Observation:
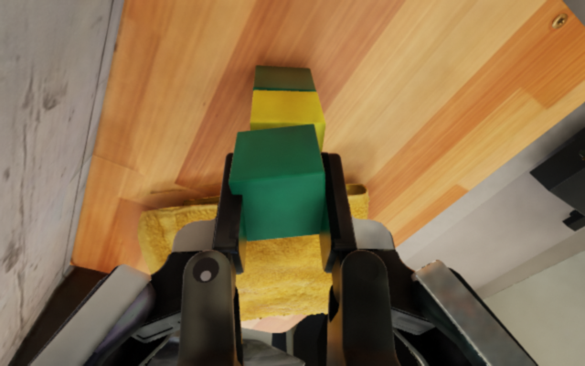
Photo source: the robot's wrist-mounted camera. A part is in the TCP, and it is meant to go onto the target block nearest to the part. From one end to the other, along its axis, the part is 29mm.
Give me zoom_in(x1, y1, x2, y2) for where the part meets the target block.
zoom_in(180, 90, 340, 250)
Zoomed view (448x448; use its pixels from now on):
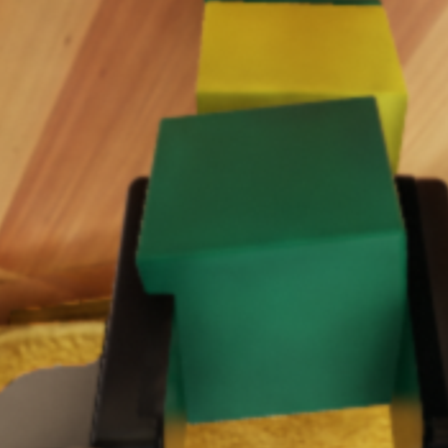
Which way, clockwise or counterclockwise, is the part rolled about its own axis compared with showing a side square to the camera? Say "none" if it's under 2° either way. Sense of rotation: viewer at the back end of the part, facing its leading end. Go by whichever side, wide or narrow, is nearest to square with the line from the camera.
Counterclockwise
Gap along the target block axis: 2.7 mm
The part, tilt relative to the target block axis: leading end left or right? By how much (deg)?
0°
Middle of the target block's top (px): (299, 180)
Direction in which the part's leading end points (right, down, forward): [-0.05, -0.66, 0.75]
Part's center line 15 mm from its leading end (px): (282, 260)
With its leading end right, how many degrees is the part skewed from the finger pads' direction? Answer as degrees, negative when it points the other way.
0
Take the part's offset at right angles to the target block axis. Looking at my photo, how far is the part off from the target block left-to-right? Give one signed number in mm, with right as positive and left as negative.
-2.9 mm
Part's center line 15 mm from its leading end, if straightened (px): (282, 260)
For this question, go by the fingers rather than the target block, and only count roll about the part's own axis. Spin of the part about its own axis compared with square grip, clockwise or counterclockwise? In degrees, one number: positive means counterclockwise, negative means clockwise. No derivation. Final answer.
8
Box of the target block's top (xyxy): [194, 89, 410, 256]
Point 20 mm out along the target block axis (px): (305, 271)
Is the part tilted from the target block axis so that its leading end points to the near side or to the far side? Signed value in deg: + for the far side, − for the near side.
0
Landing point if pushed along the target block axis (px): (279, 181)
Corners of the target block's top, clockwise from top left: (194, 89), (410, 94), (386, 256), (202, 255)
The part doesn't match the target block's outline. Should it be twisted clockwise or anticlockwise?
clockwise
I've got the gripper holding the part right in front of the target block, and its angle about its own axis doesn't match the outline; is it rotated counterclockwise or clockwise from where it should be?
It's rotated 8° counterclockwise from where it should be.
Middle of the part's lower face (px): (279, 192)
